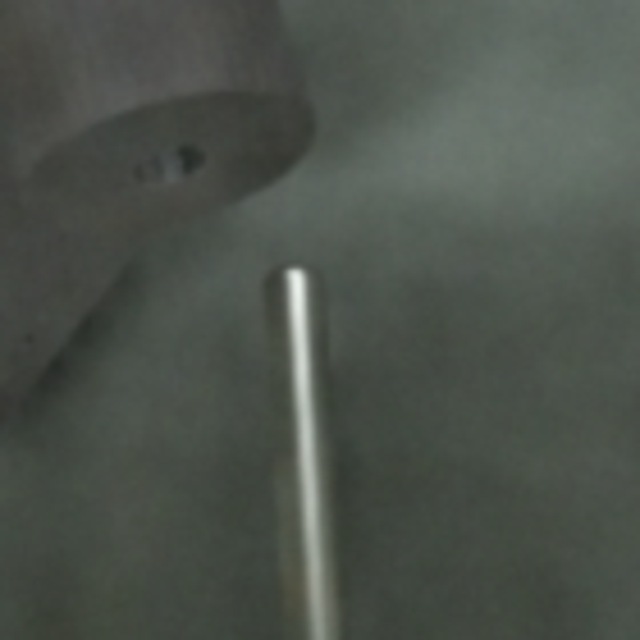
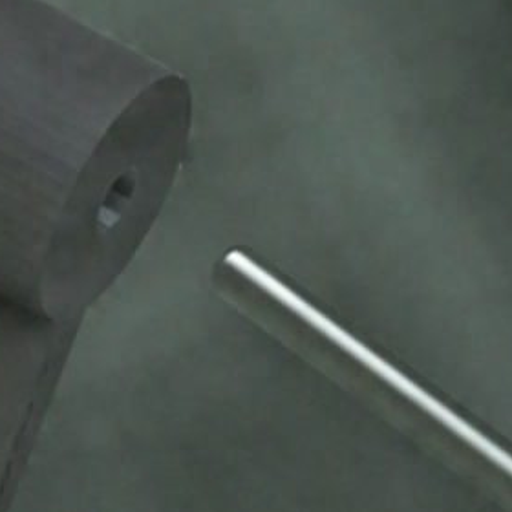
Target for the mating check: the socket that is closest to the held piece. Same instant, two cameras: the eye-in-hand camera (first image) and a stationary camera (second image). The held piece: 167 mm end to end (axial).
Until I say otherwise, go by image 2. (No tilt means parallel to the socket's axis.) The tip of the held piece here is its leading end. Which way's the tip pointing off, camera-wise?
Away from the camera.
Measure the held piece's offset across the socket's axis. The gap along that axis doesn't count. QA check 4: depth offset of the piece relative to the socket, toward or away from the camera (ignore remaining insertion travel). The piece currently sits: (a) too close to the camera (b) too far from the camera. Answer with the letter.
b
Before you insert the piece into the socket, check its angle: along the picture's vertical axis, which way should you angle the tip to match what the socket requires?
Down
